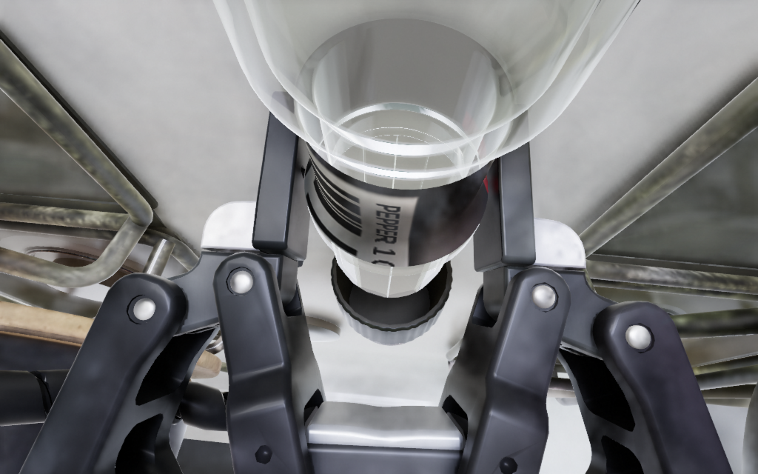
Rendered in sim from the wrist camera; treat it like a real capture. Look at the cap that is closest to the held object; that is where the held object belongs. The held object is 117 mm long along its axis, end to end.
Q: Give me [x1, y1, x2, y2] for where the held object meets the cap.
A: [170, 0, 620, 450]
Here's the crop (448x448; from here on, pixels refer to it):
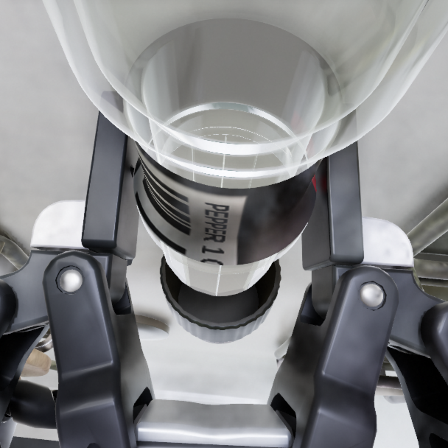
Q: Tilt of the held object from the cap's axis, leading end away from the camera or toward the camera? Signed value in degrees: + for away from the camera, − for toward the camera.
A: 6
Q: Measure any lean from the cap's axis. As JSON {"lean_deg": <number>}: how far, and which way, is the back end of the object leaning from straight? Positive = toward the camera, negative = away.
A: {"lean_deg": 6}
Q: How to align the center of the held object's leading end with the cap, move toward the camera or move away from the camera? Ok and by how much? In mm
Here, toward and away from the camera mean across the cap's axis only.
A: Toward, 5.8 mm
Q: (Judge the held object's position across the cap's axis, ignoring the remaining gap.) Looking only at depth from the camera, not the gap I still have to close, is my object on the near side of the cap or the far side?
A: It's on the far side.
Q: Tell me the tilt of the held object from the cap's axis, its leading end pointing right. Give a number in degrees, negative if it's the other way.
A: -1
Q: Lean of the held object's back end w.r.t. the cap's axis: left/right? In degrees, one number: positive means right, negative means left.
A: 1
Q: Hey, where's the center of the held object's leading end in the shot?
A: (218, 244)
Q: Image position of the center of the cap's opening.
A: (220, 268)
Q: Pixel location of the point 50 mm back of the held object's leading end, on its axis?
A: (227, 159)
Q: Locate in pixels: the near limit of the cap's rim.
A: (217, 323)
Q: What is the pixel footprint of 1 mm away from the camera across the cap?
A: 2.6
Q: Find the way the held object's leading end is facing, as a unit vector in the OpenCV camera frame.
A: [-0.01, 0.39, 0.92]
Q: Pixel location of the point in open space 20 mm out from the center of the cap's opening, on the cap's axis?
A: (221, 242)
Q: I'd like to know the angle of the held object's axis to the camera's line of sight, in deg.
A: 22°
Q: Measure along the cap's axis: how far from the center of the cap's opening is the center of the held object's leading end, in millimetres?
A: 7.4 mm
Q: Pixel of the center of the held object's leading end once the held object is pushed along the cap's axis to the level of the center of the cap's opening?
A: (218, 253)
